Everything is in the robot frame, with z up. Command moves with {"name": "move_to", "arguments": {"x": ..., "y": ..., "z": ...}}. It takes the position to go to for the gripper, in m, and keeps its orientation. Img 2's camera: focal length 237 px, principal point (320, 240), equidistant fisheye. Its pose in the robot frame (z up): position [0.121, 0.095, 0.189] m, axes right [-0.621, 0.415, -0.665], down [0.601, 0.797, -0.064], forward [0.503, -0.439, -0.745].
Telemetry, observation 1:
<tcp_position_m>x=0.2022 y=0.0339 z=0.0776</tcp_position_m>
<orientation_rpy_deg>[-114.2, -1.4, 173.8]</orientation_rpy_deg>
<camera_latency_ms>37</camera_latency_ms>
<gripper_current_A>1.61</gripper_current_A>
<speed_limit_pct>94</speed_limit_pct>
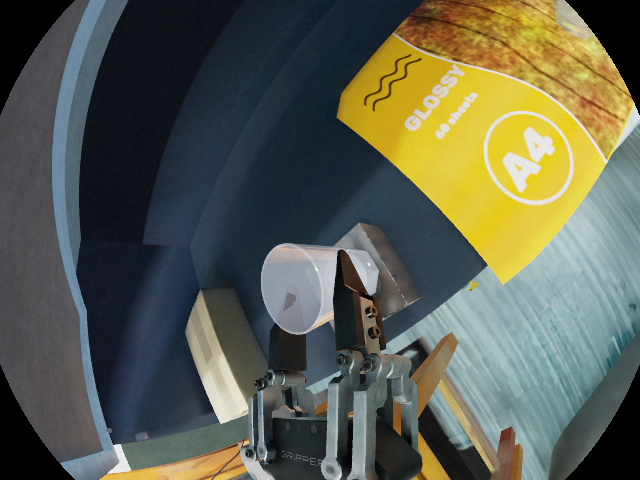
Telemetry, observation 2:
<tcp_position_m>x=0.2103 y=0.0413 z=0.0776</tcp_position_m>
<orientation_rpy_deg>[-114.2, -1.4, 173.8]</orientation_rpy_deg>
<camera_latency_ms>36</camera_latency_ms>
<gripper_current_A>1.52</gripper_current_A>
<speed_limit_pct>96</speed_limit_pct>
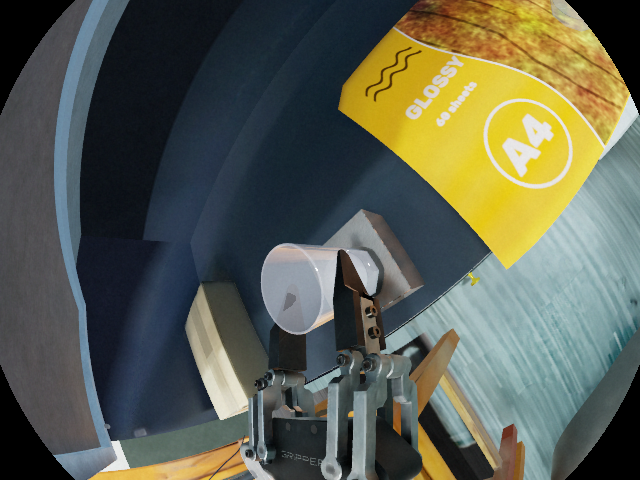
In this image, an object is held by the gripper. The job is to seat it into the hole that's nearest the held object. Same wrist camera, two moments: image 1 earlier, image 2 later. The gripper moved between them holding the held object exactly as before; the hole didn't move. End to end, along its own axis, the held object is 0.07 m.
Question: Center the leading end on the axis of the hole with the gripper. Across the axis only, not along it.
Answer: {"name": "move_to", "arguments": {"x": 0.2105, "y": 0.0413, "z": 0.0776}}
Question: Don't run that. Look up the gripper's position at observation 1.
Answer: x=0.2022 y=0.0339 z=0.0776
